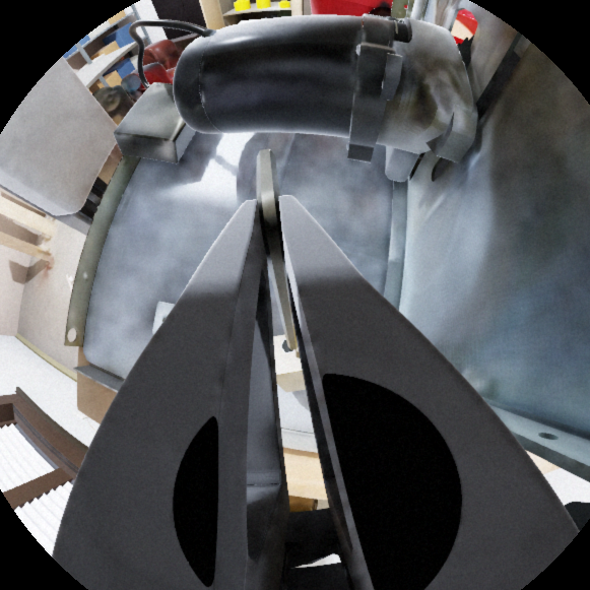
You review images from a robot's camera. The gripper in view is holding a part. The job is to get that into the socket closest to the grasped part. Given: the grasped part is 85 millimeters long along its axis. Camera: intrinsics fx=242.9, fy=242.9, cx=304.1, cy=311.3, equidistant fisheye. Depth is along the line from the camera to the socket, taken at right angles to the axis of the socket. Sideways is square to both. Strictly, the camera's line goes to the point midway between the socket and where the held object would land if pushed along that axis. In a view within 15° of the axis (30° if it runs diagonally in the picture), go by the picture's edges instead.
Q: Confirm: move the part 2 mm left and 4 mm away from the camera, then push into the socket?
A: Not yet. Swing the part's rear end 4° left and 3° away from the camera, pivoting on its leading end. Then make that move, and push it straight in.
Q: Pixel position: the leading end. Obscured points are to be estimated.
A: (293, 345)
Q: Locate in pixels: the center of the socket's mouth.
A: (288, 345)
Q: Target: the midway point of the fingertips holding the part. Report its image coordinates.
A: (271, 217)
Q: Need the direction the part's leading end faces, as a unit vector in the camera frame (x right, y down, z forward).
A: [0.02, 0.47, 0.88]
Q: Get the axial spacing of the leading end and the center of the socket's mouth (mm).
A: 7 mm
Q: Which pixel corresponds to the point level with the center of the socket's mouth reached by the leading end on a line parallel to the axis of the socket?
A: (295, 350)
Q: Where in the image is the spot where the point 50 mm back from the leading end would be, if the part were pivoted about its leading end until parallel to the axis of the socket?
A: (268, 287)
